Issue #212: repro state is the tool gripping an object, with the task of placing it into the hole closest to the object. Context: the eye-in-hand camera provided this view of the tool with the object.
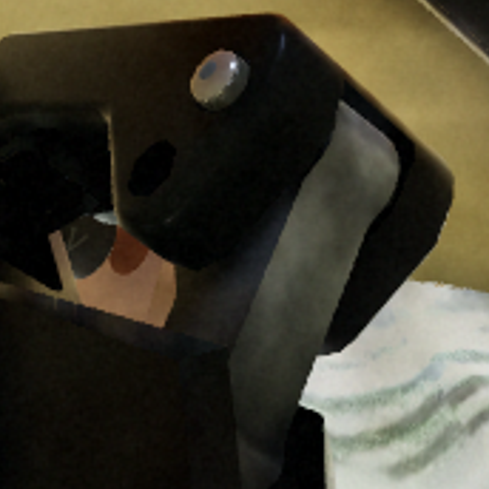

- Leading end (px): [97, 250]
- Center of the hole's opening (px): [131, 236]
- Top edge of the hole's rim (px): [143, 199]
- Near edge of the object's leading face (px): [115, 256]
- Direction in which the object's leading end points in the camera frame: [0.73, 0.55, 0.41]
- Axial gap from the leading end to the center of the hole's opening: 7.9 mm
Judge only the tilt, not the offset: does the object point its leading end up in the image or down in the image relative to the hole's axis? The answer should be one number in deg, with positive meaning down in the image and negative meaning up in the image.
11
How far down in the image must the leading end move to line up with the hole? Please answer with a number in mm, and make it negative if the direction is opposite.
-4.5
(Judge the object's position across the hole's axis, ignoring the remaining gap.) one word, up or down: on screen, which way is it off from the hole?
down
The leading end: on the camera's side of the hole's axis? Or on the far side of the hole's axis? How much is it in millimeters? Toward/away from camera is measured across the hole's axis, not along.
2.6 mm to the camera's side
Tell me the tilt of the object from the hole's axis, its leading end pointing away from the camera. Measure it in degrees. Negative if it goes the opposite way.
0
